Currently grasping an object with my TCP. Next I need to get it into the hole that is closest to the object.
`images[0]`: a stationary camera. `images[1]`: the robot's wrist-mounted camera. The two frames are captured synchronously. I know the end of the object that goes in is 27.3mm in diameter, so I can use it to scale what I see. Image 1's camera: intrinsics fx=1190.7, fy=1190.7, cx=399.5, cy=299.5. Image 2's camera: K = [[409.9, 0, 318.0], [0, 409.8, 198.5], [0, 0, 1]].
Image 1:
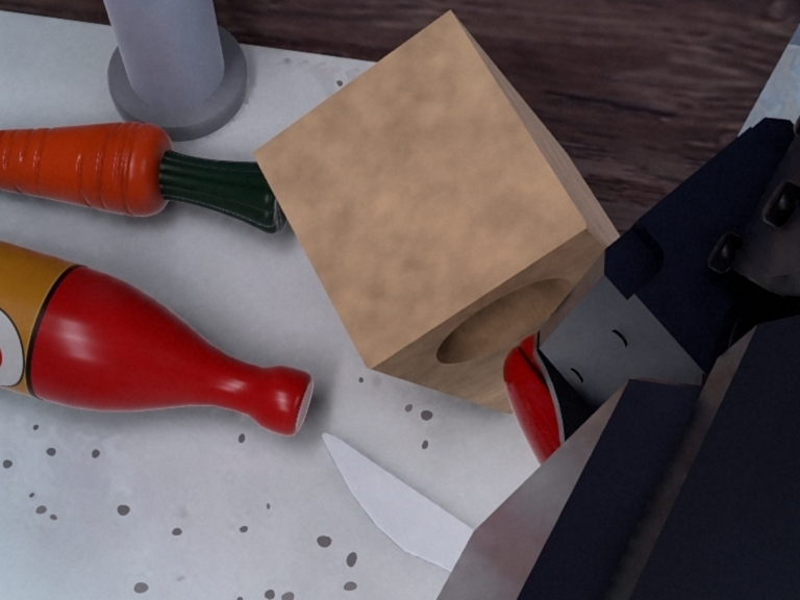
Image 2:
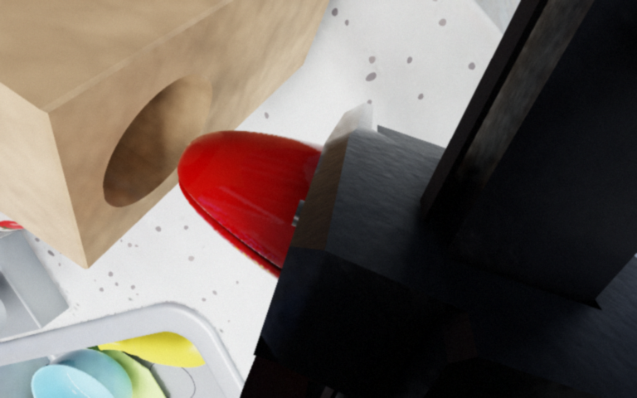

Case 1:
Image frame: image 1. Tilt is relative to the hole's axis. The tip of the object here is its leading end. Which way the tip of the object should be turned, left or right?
It should be turned to the right.
